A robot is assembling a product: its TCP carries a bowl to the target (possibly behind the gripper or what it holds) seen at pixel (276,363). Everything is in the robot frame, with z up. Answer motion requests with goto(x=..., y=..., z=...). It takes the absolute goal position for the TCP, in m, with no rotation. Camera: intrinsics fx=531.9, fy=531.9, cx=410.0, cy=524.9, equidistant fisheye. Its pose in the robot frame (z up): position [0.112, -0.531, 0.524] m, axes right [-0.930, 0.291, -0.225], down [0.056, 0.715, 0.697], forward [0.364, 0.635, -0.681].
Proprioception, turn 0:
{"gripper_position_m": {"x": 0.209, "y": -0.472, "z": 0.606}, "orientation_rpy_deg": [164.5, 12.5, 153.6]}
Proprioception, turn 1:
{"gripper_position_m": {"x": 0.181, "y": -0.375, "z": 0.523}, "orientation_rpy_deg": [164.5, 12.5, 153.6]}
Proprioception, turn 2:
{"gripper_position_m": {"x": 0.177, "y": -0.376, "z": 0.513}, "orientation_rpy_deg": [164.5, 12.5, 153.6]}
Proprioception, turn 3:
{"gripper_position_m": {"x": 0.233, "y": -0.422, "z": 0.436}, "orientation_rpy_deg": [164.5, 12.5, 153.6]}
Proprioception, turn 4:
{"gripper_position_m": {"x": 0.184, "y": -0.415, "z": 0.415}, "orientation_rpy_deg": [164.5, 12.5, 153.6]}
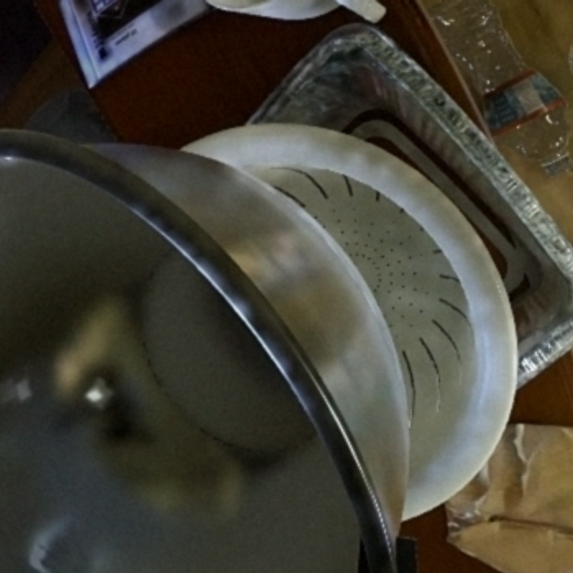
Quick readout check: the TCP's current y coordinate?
-0.415

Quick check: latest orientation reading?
[164.5, 12.5, 153.6]

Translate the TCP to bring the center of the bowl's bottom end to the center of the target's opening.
goto(x=0.180, y=-0.392, z=0.393)

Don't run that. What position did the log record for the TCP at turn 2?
{"x": 0.177, "y": -0.376, "z": 0.513}

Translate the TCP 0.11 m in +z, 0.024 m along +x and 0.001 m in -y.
goto(x=0.208, y=-0.416, z=0.525)
